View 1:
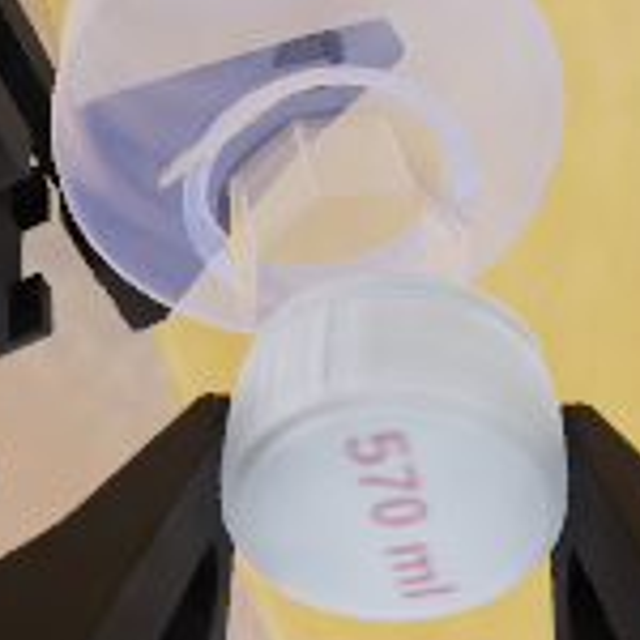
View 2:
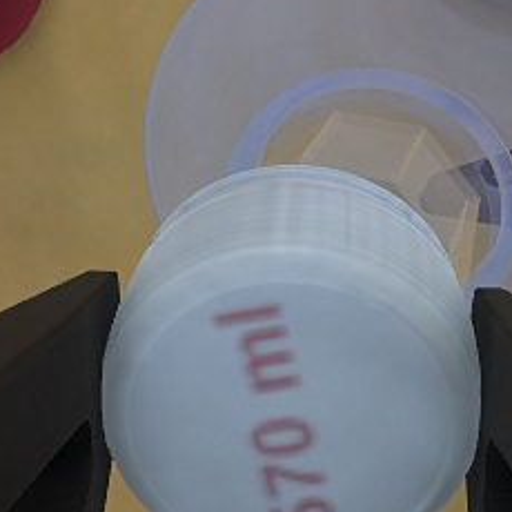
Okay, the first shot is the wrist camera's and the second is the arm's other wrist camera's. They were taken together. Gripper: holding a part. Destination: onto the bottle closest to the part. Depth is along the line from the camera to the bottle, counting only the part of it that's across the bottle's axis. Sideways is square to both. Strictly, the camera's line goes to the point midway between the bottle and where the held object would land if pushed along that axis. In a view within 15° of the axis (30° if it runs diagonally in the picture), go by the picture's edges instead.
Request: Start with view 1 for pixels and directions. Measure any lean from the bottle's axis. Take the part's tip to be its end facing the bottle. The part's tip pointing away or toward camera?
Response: away
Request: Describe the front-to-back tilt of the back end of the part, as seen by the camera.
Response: Leaning toward the camera
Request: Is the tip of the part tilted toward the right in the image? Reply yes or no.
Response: yes
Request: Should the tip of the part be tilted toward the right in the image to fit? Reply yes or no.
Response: no
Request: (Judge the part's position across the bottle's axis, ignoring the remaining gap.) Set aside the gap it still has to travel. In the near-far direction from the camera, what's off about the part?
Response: It's too far from the camera.
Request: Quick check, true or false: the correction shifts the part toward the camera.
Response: True
